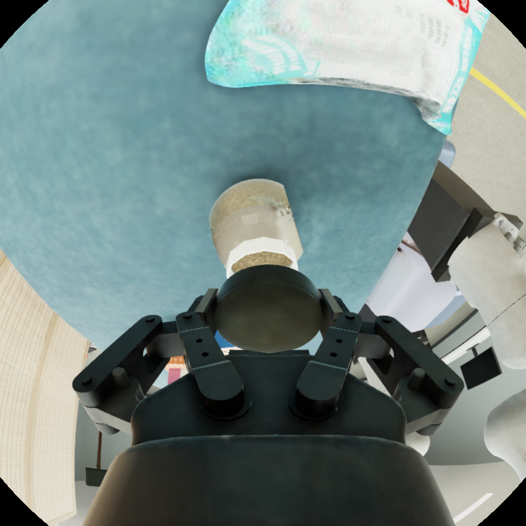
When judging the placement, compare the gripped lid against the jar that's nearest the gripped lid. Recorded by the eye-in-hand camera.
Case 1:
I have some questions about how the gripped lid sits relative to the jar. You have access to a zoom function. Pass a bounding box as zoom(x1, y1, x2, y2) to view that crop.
zoom(180, 180, 360, 360)
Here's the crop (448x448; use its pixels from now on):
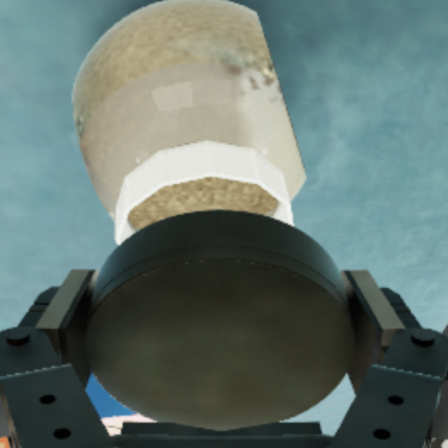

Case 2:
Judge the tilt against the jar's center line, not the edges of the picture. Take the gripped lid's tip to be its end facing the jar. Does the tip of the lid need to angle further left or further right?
Further left

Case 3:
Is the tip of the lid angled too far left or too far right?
Too far right

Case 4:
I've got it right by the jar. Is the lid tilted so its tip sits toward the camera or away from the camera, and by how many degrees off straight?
Tip away from the camera, 13°

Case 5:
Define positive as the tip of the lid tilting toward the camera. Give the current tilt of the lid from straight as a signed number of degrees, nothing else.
-13

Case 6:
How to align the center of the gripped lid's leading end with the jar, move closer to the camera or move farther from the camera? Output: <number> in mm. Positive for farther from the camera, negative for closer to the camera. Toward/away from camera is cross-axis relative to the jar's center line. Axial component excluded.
18
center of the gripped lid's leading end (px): (219, 310)
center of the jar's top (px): (206, 236)
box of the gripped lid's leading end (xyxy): [94, 209, 344, 385]
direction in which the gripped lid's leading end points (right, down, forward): [0.02, -0.58, 0.81]
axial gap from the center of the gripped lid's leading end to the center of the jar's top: 39 mm
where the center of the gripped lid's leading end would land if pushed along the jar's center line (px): (206, 199)
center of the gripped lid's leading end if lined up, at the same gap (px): (218, 342)
